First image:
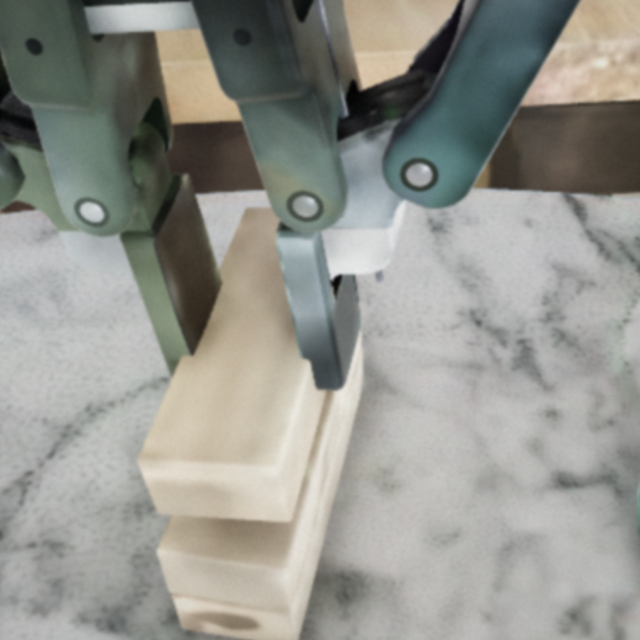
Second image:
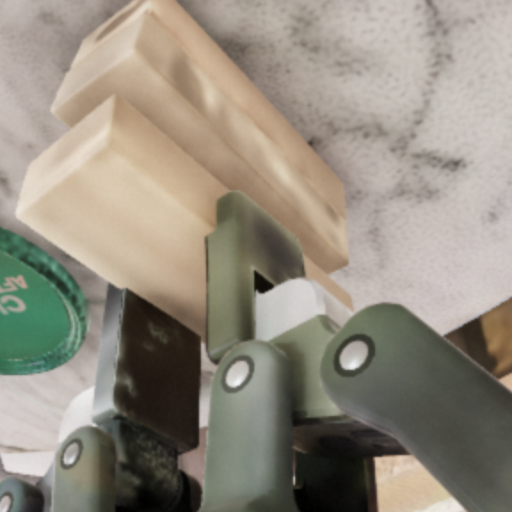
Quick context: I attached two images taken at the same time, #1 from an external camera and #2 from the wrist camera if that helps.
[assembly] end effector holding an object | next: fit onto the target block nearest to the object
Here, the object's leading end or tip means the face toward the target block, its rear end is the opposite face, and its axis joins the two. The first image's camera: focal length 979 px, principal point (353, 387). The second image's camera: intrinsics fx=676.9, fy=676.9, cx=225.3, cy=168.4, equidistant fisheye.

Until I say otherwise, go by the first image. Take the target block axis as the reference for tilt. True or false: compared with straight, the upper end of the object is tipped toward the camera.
False
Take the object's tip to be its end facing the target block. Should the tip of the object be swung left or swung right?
It should be swung left.
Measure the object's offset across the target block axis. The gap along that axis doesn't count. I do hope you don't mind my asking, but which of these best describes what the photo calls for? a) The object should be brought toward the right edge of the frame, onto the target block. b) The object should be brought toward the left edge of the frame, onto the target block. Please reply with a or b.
b
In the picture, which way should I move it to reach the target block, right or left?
left
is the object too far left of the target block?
no
